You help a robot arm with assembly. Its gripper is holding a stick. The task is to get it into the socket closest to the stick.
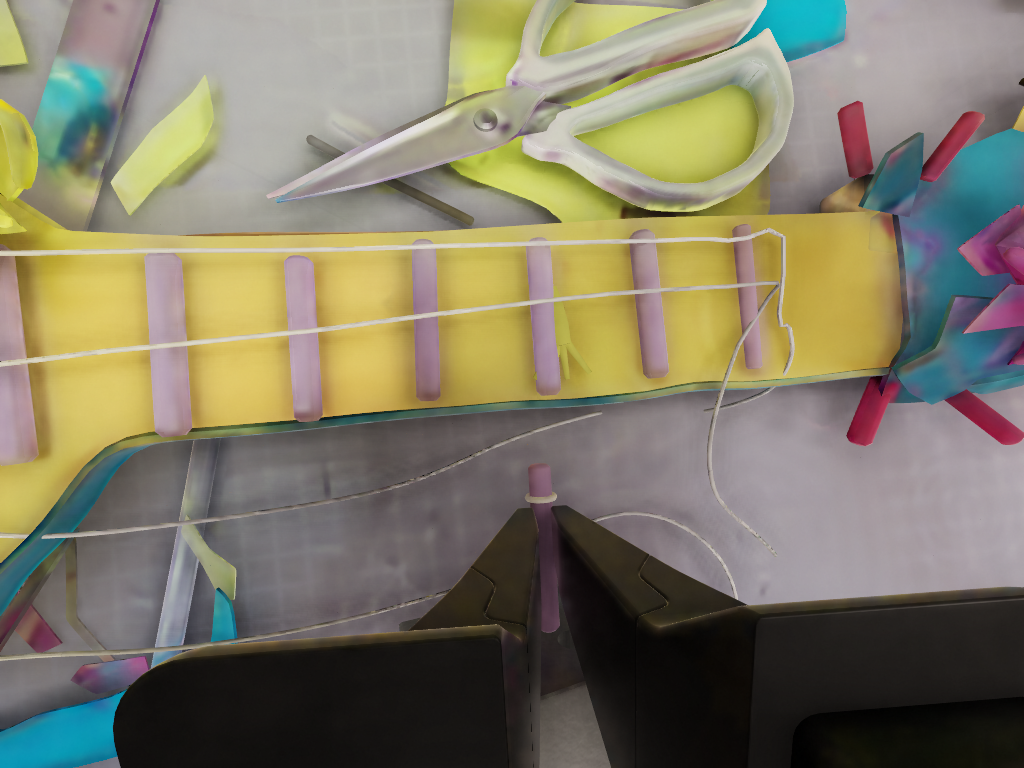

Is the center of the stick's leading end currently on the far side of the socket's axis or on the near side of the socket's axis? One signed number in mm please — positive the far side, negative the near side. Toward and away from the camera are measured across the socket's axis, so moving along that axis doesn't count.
-2

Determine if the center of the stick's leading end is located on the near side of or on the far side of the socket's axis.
near side

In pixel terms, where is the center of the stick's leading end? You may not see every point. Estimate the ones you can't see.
[548, 628]

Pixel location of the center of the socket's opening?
[574, 639]

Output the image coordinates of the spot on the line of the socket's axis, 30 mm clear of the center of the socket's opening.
[567, 517]

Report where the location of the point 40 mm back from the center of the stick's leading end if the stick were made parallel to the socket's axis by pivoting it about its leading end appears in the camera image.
[538, 463]

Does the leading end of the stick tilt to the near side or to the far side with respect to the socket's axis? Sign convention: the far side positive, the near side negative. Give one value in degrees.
1

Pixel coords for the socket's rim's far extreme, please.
[573, 629]

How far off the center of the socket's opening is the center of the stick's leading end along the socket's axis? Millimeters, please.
4 mm

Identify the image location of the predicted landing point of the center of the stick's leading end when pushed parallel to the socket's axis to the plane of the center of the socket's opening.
[549, 645]

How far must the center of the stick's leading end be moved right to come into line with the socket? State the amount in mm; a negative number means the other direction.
6

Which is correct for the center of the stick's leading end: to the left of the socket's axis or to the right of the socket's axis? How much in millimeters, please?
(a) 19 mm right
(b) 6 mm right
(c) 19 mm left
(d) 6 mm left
d

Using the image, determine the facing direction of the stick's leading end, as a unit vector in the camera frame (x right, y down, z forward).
[0.06, 1.00, -0.02]

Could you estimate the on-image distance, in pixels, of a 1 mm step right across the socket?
4.0
